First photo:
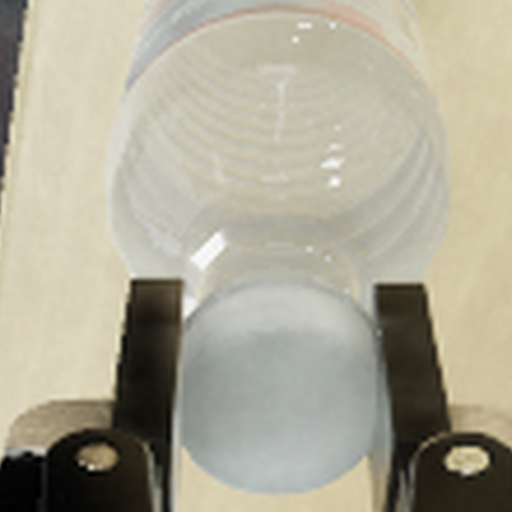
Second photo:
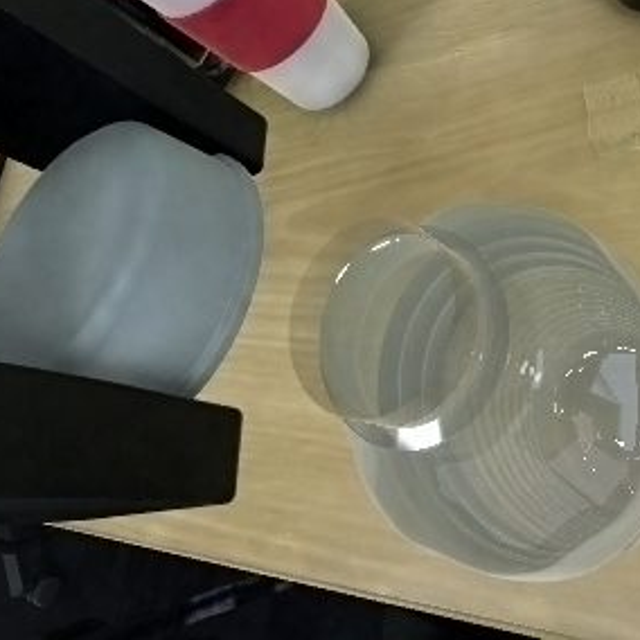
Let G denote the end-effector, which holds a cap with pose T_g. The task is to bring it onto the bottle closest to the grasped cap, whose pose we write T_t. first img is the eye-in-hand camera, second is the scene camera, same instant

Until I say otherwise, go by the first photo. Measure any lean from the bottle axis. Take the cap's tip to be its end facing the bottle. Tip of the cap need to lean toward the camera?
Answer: Yes

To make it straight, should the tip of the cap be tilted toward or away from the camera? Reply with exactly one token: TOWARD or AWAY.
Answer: TOWARD

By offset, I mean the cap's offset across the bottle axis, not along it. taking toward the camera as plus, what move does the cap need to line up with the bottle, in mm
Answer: -10.9 mm

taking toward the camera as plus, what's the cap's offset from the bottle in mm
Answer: +10.9 mm

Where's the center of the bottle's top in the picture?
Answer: (277, 311)

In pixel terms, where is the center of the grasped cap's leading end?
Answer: (277, 367)

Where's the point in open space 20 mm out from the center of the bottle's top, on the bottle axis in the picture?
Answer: (276, 384)

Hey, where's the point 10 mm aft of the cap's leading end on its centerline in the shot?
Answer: (278, 407)

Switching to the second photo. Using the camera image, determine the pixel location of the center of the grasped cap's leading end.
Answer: (162, 281)

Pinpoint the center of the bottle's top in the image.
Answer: (393, 321)

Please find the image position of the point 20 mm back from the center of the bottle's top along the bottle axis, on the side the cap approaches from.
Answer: (308, 285)

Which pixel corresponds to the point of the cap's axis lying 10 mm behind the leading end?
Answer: (74, 253)

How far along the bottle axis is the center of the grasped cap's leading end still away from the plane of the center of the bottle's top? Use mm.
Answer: 31.0 mm

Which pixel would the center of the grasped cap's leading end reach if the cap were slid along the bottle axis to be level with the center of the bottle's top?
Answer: (328, 336)

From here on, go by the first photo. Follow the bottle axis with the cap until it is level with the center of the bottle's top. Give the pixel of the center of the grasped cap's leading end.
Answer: (279, 252)
